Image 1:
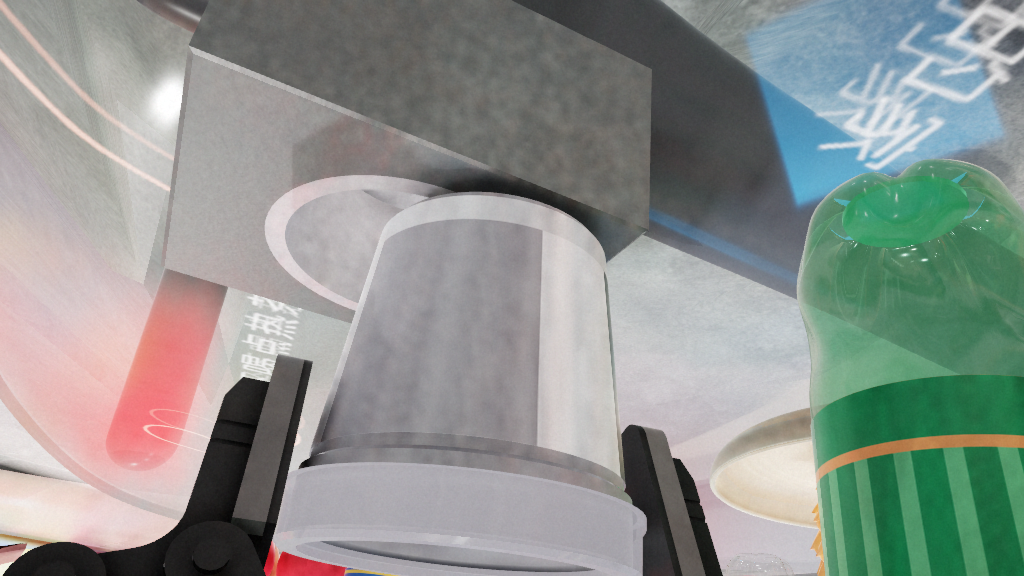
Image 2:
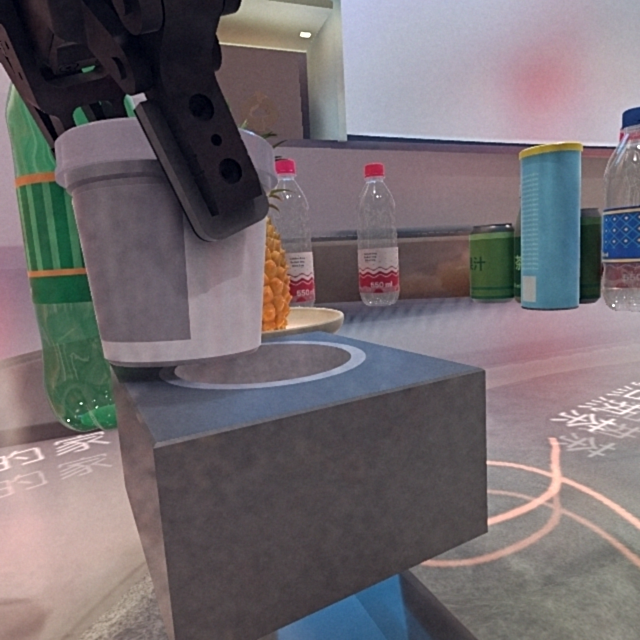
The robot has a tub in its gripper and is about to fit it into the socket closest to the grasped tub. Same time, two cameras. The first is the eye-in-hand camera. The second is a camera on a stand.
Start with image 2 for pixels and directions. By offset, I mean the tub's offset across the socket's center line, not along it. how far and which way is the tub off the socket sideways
26.3 mm left
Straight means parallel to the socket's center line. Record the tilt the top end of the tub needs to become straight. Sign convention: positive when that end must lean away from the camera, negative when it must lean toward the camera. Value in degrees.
-2.8°
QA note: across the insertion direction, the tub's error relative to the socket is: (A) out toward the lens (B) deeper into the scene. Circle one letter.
B
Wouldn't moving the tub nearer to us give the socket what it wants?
Yes
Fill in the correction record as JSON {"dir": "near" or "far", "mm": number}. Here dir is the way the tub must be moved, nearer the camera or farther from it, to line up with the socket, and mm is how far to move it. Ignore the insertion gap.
{"dir": "near", "mm": 7.5}
